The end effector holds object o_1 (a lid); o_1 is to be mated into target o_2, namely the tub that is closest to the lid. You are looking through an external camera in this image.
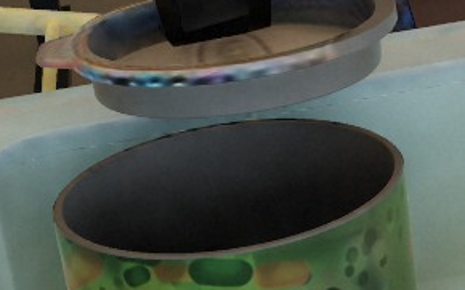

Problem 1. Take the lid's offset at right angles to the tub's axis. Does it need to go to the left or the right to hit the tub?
left
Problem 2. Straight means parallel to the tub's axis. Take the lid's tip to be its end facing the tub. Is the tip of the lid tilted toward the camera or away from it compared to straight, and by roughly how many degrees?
Toward the camera, 2°
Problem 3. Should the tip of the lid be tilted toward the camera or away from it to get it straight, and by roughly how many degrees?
Away from the camera, 2°
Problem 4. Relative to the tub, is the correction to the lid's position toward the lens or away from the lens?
Toward the lens
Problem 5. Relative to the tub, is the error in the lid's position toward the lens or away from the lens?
Away from the lens
